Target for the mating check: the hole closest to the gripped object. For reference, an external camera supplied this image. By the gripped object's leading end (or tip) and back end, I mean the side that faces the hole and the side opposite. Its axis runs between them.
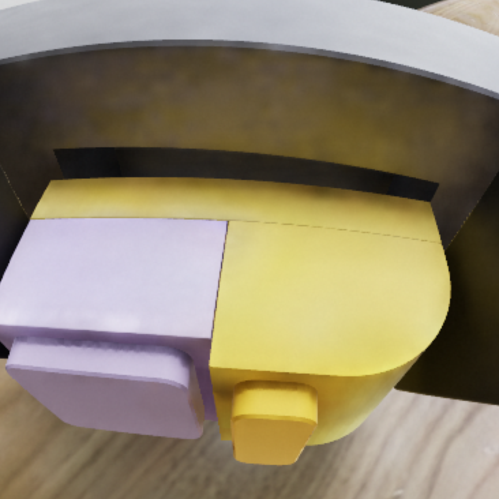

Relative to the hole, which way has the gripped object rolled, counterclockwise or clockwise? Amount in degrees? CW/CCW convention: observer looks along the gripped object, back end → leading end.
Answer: 0°
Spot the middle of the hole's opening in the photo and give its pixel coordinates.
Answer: x=238, y=219
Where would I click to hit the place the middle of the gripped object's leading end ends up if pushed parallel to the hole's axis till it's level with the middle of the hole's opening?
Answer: x=237, y=229
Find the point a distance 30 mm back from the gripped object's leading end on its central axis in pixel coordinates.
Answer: x=217, y=397
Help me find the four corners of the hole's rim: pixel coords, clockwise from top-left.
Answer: x=52, y=149, x=440, y=183, x=383, y=287, x=99, y=258
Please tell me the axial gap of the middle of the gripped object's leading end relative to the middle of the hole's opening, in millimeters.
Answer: 4 mm
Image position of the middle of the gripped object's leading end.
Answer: x=235, y=245
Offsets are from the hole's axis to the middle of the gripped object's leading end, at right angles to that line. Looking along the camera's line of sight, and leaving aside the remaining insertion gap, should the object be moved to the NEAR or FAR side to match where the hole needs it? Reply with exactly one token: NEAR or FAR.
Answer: NEAR
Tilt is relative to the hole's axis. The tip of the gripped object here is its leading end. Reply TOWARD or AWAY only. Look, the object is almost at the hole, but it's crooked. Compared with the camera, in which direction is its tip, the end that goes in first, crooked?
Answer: AWAY
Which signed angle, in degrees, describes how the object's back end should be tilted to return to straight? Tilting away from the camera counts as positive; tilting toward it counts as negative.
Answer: +4°
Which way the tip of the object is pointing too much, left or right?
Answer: It points too much to the left.
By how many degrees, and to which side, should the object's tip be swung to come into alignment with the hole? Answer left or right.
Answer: 2 degrees, right
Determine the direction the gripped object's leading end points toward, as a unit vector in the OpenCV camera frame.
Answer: [0.05, -0.88, 0.46]
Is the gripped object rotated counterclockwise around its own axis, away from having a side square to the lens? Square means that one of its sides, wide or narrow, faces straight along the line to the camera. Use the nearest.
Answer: yes
